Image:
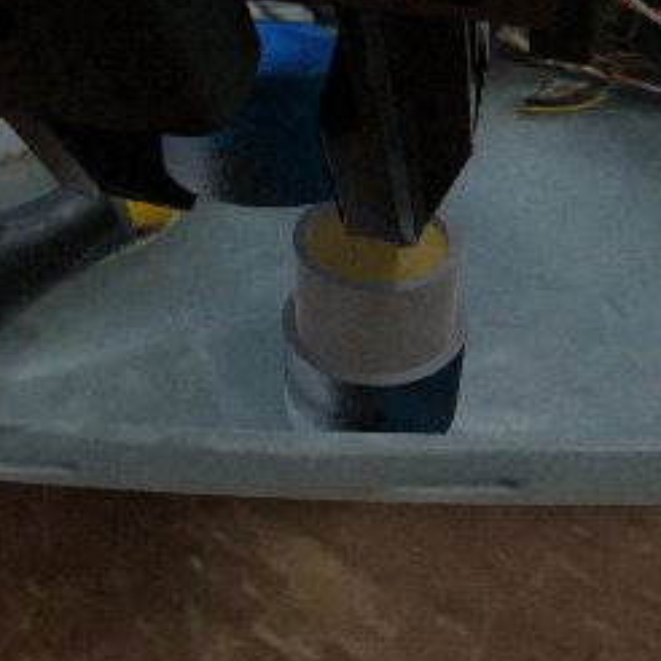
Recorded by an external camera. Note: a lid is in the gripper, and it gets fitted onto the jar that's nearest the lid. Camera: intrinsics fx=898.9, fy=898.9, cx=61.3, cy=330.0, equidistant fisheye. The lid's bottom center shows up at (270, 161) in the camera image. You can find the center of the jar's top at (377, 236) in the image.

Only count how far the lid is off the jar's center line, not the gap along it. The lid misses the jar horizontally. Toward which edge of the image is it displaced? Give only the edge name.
left
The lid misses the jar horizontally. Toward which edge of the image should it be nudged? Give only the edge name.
right
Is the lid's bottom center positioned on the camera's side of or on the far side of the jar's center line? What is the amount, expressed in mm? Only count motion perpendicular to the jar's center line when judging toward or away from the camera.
Far side, 5 mm
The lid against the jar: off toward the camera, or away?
away
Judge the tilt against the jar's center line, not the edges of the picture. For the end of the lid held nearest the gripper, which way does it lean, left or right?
right
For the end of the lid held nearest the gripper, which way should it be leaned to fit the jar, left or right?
left
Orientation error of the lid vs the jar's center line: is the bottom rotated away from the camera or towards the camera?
Towards
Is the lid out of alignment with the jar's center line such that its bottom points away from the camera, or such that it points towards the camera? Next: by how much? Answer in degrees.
Towards, 9°
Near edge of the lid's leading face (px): (267, 210)
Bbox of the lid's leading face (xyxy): [163, 123, 377, 209]
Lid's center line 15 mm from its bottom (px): (268, 69)
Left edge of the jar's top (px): (291, 237)
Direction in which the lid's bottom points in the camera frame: [0.11, 0.83, 0.55]
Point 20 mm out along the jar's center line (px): (377, 124)
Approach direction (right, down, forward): [0.20, 0.73, 0.65]
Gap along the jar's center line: 11 mm
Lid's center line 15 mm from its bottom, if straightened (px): (262, 75)
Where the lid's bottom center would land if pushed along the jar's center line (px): (274, 218)
